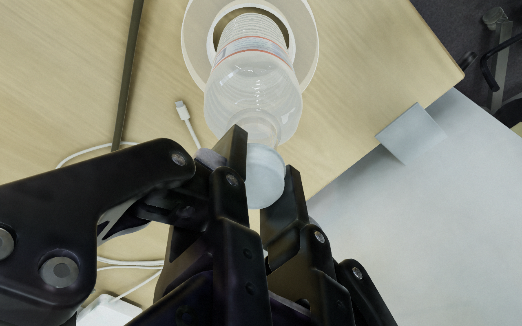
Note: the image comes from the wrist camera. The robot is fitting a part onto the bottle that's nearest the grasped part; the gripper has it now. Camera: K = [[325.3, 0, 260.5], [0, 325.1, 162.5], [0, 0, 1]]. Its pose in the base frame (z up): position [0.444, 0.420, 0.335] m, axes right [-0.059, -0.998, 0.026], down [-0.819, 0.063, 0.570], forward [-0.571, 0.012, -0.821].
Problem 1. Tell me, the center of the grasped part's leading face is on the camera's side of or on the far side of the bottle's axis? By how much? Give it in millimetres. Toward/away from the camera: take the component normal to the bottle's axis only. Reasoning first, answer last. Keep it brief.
Leading end at [253, 170], bottle at [253, 144]
Gap along the axis ≈ 26.4 mm
Pushed straight on, it lands at [252, 139]
Its miss has a component of 5.2 px towards the camera
Scale that way ≈ 1.67 px/mm
Offset = 5.2 / 1.67 = 3.1 mm
=> Camera's side, 3.1 mm

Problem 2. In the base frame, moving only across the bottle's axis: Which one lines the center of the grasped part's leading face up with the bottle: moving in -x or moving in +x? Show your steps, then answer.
Move right ≈ 0.3 mm, along [-0.06, -1.00, 0.00]
Move away from the camera ≈ 3.1 mm, along [-1.00, 0.06, 0.00]
x: 0.3 × -0.06 + 3.1 × -1.0 = -3.1 mm
=> -x

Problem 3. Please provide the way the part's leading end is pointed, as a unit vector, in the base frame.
[0.01, -0.03, -1.00]

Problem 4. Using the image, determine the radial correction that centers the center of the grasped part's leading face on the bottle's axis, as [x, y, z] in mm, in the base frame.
[-3.2, -0.1, 0.0]

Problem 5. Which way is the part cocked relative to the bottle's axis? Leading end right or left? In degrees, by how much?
Right, 2°

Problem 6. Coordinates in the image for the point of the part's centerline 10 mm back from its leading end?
[252, 184]

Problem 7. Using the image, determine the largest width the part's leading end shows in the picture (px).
65 px

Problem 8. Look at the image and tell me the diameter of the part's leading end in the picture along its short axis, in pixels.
52 px

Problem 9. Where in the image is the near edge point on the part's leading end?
[252, 142]

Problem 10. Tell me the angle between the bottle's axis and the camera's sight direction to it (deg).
32°

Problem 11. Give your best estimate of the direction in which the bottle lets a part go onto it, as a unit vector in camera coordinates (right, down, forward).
[-0.03, -0.57, 0.82]

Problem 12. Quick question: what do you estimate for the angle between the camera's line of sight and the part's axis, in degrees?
37°

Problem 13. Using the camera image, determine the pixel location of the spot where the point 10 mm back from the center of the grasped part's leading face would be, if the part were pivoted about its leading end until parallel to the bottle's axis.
[253, 184]

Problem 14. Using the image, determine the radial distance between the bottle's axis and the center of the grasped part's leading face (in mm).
3.2 mm
